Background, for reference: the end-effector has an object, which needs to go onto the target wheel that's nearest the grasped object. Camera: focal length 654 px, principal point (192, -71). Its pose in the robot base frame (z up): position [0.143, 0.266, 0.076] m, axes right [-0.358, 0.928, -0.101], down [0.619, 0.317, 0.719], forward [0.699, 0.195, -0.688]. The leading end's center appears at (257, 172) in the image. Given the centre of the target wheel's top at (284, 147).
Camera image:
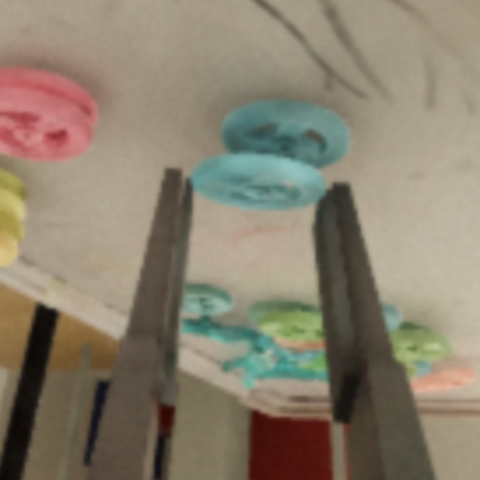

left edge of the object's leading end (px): (192, 168)
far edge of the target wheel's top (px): (283, 175)
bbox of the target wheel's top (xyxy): [221, 116, 349, 175]
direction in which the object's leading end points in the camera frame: [0.09, -0.79, 0.61]
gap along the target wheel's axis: 6 mm
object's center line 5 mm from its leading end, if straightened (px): (256, 194)
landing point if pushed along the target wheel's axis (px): (258, 146)
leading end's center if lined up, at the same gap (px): (284, 173)
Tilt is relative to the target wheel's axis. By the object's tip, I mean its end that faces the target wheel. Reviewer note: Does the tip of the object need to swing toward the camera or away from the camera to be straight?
The tip needs to swing 6.3° away from the camera.
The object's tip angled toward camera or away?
toward
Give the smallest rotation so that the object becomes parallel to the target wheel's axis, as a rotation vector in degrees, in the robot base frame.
[3, -6, 0]
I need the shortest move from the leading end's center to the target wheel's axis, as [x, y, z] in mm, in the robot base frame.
[-2.8, 5.4, 0.0]
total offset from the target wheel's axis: 6 mm
